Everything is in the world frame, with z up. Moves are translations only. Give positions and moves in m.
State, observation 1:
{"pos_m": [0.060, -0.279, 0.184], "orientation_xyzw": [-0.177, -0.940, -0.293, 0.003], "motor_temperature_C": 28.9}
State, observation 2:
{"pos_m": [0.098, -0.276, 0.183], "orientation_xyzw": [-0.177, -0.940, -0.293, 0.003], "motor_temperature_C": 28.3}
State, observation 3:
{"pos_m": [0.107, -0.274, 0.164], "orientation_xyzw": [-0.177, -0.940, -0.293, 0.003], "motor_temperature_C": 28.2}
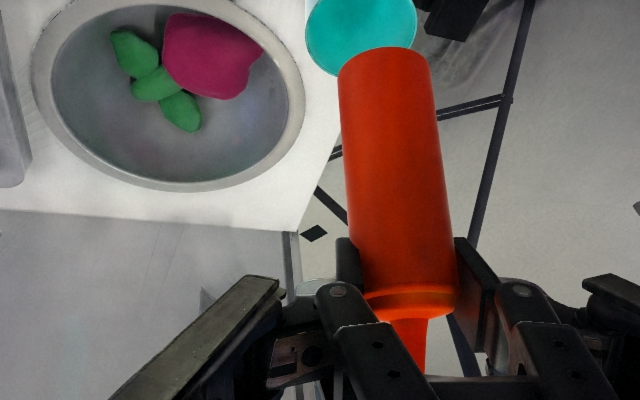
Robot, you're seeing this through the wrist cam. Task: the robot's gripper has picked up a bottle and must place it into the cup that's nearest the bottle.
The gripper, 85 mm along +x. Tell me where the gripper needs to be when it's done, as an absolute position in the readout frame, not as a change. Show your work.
Now at [0.107, -0.274, 0.164]
Move by [0.085, 0.000, 0.000]
x: 0.107 + 0.085 = 0.192
y: -0.274 + 0.000 = -0.274
z: 0.164 + 0.000 = 0.164
Answer: [0.192, -0.274, 0.164]
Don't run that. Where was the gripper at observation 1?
[0.060, -0.279, 0.184]
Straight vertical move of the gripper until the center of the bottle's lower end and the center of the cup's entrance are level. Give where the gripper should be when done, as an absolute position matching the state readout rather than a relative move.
[0.107, -0.274, 0.134]
